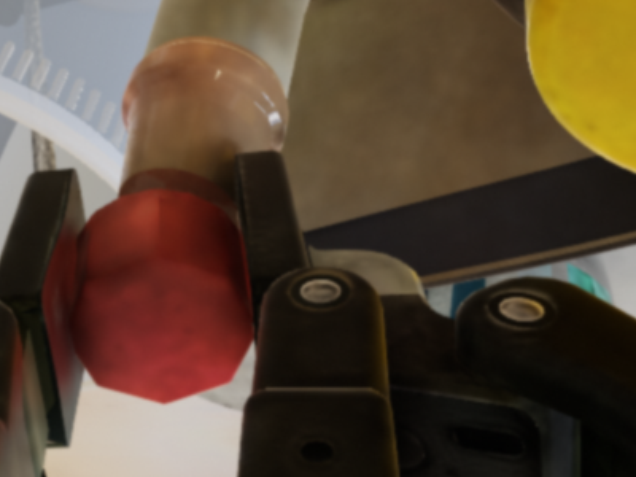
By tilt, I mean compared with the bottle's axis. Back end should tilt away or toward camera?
away
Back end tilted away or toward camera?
toward
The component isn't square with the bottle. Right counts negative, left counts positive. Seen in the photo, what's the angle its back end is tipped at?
-10°
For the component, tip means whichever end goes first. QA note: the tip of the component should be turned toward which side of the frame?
Right
